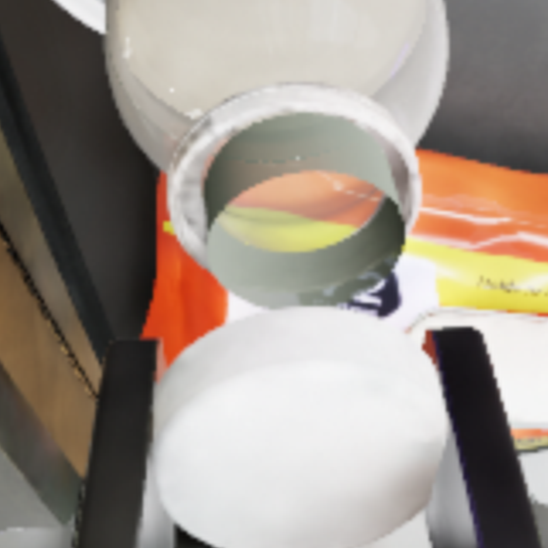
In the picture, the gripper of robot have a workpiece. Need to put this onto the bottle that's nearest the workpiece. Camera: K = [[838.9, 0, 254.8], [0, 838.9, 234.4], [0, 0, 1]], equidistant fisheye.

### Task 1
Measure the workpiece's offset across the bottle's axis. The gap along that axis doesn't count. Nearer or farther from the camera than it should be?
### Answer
farther
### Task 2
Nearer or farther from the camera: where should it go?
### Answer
nearer
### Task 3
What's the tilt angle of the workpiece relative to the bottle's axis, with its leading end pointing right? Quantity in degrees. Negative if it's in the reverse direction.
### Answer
-1.3
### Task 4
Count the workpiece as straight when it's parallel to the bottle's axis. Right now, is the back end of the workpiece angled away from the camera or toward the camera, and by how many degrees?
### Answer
Toward the camera, 9.5 degrees
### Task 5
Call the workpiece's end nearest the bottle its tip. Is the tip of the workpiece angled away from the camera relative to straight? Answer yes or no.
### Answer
yes
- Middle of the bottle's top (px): (295, 210)
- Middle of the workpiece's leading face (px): (298, 418)
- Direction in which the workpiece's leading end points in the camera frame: [-0.06, -0.58, 0.81]
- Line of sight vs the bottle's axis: 44.0 deg
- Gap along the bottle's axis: 28.8 mm
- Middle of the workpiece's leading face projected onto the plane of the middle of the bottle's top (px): (279, 243)
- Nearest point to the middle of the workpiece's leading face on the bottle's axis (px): (319, 386)
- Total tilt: 9.6 deg
